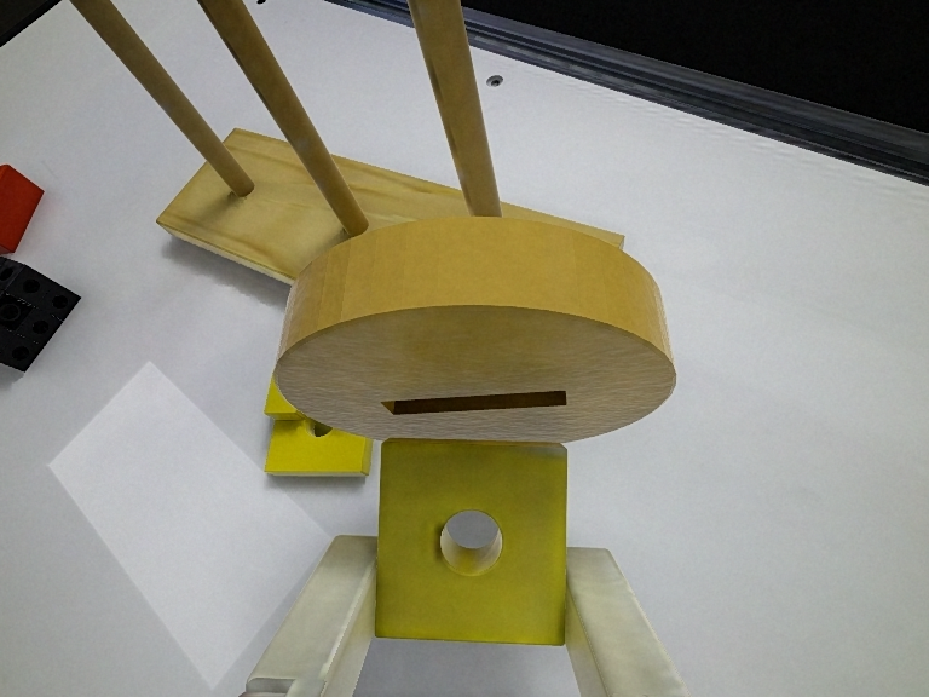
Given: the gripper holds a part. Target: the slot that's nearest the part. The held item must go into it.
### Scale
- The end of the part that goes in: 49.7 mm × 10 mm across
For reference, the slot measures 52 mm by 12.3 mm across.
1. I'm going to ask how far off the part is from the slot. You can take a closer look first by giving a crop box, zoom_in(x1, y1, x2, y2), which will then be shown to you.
zoom_in(240, 297, 640, 697)
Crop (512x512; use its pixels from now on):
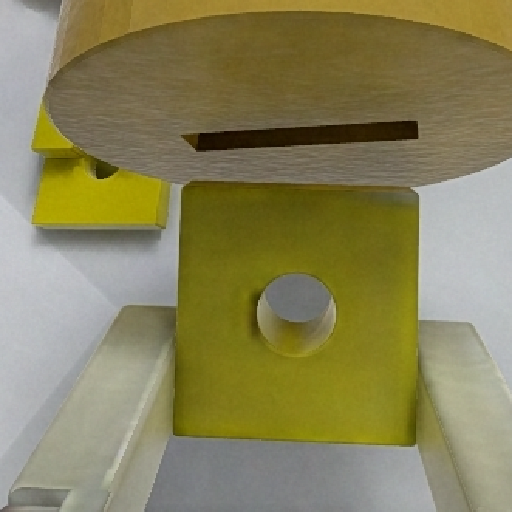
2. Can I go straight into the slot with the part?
Not yet. Swing the part's rear end 22° nearer to the camera, pivoting on its leading end. Turn it 10° anticlockwise, as seen from its rear end. Then push it straight in.
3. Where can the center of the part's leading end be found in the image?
[299, 186]
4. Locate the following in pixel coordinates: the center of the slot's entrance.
[299, 136]
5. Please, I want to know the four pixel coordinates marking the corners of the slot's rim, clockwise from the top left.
[178, 134], [417, 119], [418, 139], [197, 151]
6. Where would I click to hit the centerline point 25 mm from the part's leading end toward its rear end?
[296, 304]
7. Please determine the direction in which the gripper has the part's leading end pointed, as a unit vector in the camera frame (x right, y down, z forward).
[0.03, -1.00, 0.05]
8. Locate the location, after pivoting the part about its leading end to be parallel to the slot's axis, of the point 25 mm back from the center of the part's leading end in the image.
[299, 310]
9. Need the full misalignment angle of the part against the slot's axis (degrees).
22°
